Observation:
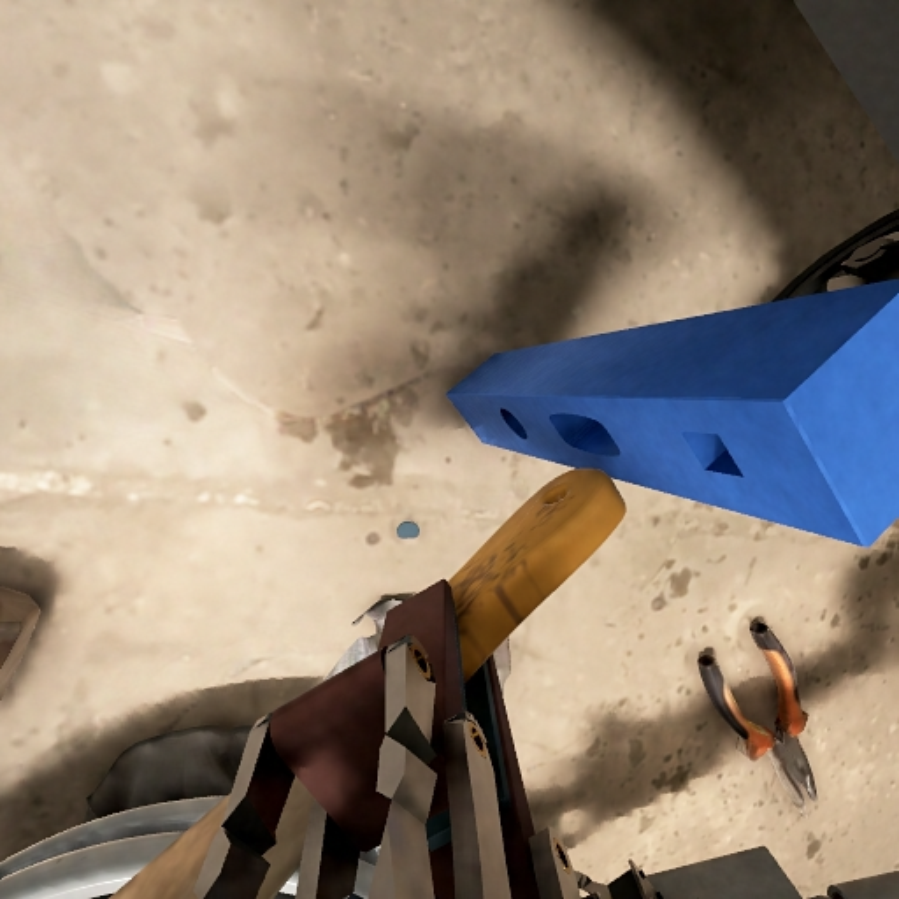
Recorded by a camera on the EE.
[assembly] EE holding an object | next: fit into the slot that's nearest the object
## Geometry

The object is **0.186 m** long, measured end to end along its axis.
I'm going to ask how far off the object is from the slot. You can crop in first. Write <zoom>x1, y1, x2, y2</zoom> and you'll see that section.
<zoom>310, 290, 720, 700</zoom>
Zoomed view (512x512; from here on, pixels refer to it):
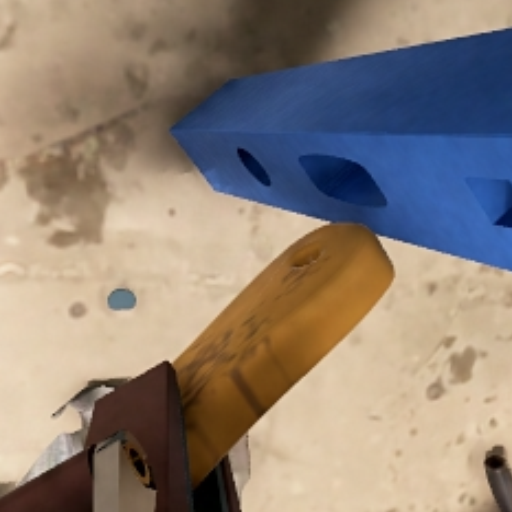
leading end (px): [358, 242]
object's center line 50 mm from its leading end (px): [239, 362]
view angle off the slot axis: 70 deg
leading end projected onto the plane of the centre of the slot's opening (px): [375, 227]
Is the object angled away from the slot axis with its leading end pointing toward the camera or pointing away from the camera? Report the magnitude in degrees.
away, 16 deg
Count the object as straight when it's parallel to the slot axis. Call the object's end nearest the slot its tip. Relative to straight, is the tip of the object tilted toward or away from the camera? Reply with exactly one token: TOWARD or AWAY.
AWAY
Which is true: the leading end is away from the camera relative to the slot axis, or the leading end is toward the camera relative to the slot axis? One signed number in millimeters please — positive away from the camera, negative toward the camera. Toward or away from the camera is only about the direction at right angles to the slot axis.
+6.0
